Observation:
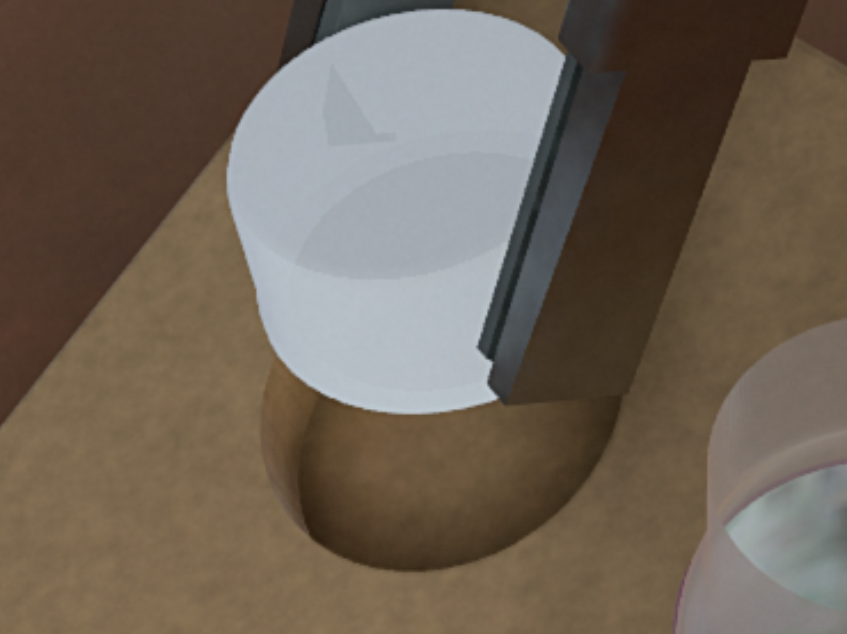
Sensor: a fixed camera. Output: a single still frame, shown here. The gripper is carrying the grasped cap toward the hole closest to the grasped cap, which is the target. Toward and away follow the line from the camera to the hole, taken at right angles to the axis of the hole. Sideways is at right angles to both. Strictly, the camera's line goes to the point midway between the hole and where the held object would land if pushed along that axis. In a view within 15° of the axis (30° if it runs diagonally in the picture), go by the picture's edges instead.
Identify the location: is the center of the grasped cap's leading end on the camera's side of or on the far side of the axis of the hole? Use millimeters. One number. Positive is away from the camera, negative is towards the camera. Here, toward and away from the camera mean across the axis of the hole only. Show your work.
Leading end at (446, 270), hole at (441, 397)
Gap along the axis ≈ 10.4 mm
Pushed straight in, it lands at (477, 314)
Its miss has a component of 46.5 px away from the camera
Scale that way ≈ 7.82 px/mm
Offset = 46.5 / 7.82 = 5.9 mm
Final answer: 5.9
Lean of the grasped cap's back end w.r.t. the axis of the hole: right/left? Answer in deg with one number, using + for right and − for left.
13
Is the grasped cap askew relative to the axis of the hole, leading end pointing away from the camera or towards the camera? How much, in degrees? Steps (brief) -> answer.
Leading end at (446, 270)
20 mm back along its center line: (407, 141)
If it were straight, that would be at (384, 182)
The difference has a component of 23.4 px away from the camera
At about 7.9 px/mm, that's 23.4 / 7.9 = 3.0 mm
Its back end leans asin(3.0 / 20) = 9° that way, so its leading end points towards the camera
Final answer: towards, 9°
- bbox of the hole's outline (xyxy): [260, 226, 624, 571]
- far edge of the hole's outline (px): (348, 268)
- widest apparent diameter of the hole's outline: 385 px
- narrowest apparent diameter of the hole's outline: 320 px
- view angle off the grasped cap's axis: 44°
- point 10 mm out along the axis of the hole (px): (410, 355)
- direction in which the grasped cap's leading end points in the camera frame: [0.21, 0.64, 0.73]
